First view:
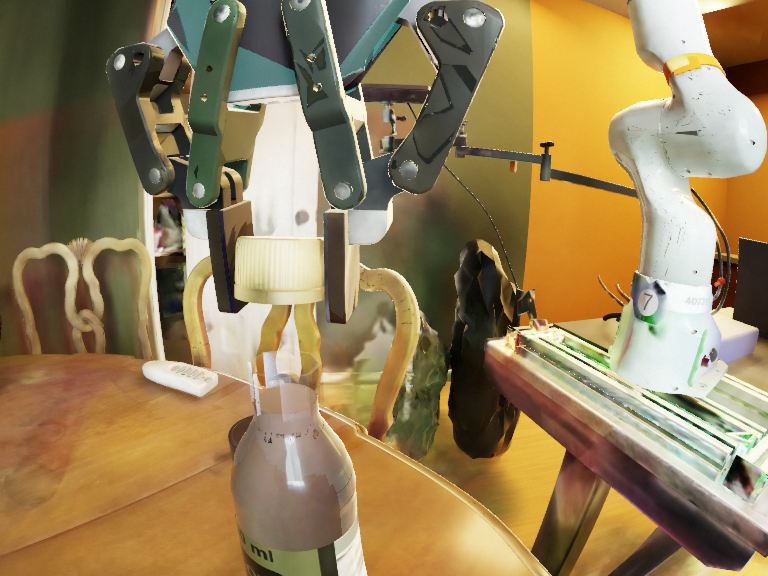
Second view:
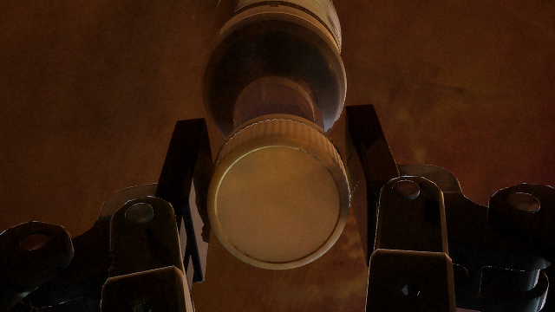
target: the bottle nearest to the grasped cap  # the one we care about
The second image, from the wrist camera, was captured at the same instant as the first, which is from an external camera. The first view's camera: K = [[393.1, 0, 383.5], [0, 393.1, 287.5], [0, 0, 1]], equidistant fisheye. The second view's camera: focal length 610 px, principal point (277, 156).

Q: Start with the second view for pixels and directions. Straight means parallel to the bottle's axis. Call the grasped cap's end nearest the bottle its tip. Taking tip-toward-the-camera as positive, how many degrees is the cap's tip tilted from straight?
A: -4 degrees

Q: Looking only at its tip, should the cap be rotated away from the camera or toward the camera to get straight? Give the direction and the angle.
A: Toward the camera, 4°

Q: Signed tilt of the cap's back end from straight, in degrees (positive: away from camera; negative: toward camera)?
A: -4°
